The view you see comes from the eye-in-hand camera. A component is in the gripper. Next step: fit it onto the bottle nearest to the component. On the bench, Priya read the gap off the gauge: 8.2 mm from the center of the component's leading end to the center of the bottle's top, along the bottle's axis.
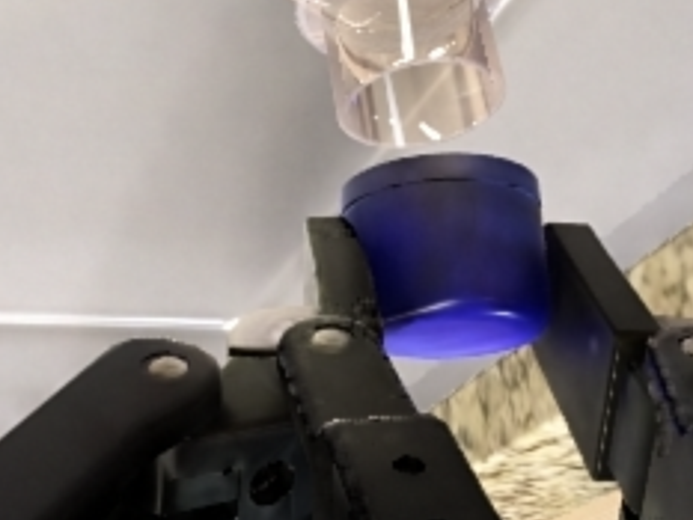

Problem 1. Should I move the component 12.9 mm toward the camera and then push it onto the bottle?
No. Swing the component's back end 7° right and 5° toward the camera, pivoting on its leading end. Then make that move, and push it straight on.
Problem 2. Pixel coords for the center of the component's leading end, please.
x=437, y=191
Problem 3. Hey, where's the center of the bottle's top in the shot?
x=421, y=104
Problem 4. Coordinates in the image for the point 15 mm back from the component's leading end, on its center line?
x=444, y=284
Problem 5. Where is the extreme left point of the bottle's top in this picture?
x=338, y=121
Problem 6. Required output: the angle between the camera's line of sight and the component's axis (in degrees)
69°
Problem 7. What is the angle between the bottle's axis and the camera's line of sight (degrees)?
59°
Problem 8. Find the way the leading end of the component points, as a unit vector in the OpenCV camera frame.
[-0.01, -0.92, 0.40]
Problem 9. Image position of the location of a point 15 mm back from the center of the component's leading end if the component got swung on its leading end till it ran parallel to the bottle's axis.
x=455, y=280
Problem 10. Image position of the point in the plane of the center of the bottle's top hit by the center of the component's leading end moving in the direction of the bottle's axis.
x=428, y=146
